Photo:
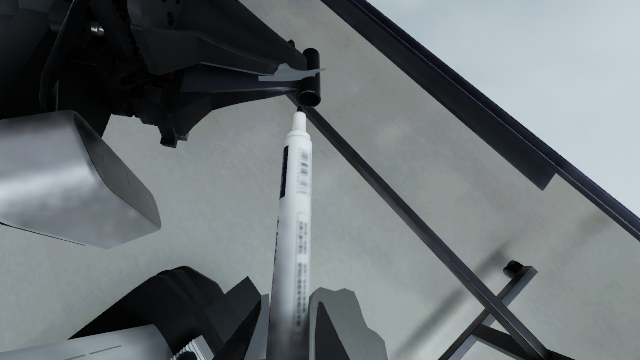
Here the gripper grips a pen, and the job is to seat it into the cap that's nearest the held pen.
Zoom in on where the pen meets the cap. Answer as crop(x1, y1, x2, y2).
crop(250, 60, 350, 160)
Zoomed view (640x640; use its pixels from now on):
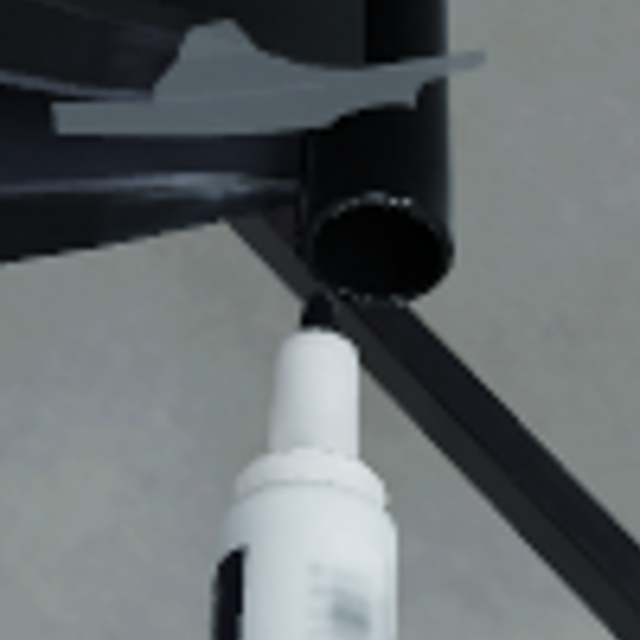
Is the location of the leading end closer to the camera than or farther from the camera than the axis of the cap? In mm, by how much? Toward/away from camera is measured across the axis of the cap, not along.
1.9 mm farther
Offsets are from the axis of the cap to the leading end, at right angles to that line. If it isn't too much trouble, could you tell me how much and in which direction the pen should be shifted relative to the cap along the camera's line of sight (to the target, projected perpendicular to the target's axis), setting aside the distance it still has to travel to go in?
1.9 mm toward the camera
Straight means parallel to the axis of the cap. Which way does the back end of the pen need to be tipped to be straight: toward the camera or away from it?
The back end needs to be tipped away from the camera.
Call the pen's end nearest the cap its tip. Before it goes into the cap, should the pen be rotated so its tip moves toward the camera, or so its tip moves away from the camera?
It should be rotated so its tip moves toward the camera.
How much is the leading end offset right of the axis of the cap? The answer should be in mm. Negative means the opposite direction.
-4.9
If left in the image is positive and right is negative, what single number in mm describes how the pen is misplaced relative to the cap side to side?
+4.9 mm
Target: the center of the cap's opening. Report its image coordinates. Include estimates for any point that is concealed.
(376, 254)
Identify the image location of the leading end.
(320, 293)
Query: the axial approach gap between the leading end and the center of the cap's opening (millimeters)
3.3
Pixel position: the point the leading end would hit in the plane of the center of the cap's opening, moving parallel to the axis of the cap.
(322, 265)
